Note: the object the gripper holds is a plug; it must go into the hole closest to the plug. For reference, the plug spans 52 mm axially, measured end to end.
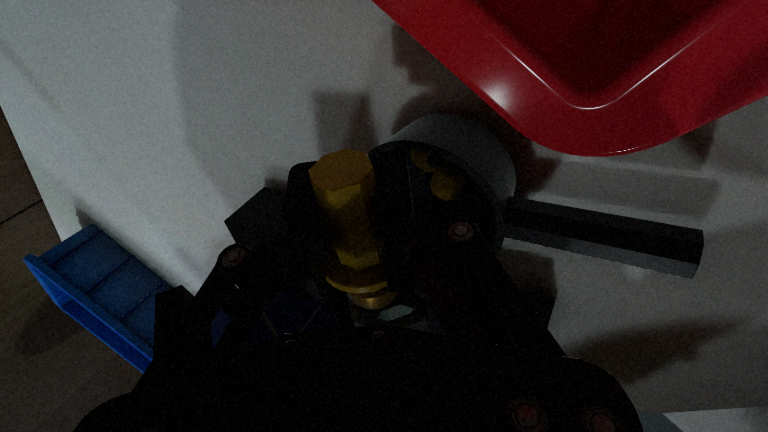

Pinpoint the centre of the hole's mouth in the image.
[390, 293]
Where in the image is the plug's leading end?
[375, 290]
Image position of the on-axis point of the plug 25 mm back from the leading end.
[361, 241]
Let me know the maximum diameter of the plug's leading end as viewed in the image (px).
48
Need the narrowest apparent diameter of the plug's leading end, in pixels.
39
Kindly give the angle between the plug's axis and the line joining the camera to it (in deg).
36
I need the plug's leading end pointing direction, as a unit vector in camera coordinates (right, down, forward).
[0.15, 0.70, 0.70]
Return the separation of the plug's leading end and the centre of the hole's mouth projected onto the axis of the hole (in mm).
3.9
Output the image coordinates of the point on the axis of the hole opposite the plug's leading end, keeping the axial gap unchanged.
[388, 286]
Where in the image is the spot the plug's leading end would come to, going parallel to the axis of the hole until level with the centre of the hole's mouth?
[377, 297]
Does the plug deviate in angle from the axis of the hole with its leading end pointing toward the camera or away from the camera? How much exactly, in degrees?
6° away
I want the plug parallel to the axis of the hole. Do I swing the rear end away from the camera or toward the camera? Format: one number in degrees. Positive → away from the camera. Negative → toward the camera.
6
